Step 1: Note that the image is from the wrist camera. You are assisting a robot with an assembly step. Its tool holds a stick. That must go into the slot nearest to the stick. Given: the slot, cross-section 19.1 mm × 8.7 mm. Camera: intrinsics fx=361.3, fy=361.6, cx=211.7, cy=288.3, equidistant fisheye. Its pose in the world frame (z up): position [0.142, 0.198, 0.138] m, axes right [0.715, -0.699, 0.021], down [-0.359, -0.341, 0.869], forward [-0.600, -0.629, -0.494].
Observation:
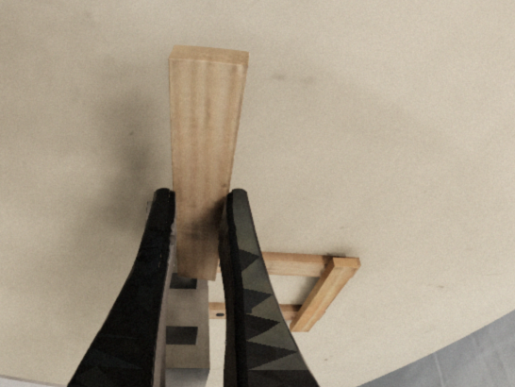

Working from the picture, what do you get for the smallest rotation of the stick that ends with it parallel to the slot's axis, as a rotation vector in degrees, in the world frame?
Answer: [-4, 4, -2]
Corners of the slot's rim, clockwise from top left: (157, 272), (197, 273), (197, 289), (156, 288)
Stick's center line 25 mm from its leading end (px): (198, 244)

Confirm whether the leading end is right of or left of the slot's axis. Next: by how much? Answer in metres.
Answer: 0.0091 m right
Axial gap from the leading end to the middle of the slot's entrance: 0.0034 m

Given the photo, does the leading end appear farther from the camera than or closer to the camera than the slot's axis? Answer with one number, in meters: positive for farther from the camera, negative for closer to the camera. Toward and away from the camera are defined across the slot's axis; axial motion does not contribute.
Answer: 0.0031

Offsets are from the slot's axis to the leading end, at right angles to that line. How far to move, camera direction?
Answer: 3.1 mm toward the camera.
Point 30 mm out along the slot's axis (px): (177, 242)

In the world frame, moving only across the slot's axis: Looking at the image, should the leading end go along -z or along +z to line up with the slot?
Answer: +z

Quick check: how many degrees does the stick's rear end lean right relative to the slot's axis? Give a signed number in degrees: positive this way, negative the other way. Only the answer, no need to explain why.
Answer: -1
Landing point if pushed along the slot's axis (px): (197, 276)

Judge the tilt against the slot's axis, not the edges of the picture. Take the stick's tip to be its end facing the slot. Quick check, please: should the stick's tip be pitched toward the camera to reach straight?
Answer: Yes

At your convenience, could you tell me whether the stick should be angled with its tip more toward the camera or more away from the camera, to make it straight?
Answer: Toward
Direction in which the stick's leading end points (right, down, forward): [-0.06, 0.41, 0.91]
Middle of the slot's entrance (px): (177, 280)

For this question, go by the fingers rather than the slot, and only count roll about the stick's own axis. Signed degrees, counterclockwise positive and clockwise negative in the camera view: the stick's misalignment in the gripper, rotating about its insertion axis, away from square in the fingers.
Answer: -6°

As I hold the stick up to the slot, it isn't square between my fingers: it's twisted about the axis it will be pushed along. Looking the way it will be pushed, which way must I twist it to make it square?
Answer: Counterclockwise
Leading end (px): (197, 272)

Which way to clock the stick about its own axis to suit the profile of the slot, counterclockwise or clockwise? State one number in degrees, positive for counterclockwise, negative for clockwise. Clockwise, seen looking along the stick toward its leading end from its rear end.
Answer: 8

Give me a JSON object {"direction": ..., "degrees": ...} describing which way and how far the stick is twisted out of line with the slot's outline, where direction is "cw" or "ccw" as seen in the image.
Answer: {"direction": "cw", "degrees": 8}
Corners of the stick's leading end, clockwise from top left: (180, 263), (217, 267), (215, 281), (177, 276)
